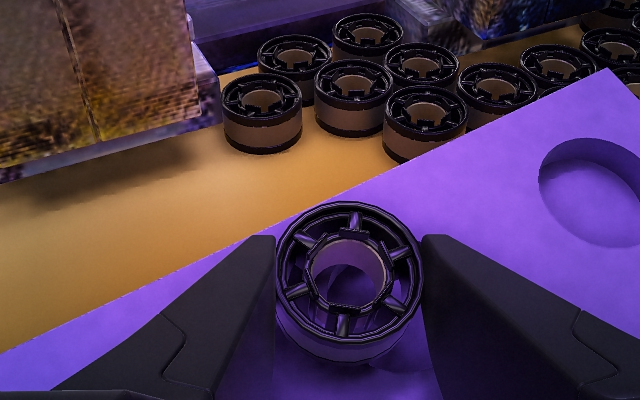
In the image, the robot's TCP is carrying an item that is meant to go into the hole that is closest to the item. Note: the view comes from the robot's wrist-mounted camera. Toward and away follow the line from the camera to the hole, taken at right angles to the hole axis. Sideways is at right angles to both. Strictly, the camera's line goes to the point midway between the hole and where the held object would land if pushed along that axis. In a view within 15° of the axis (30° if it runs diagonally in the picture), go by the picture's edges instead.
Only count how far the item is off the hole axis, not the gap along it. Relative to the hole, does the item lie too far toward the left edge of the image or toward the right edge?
It lies too far toward the left edge.

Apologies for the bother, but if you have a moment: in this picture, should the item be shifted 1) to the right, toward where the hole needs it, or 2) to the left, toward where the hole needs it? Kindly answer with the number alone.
1

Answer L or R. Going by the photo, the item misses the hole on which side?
L

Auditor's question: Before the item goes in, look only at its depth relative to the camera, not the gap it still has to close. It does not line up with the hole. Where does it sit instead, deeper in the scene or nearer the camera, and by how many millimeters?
Nearer the camera, 4 mm
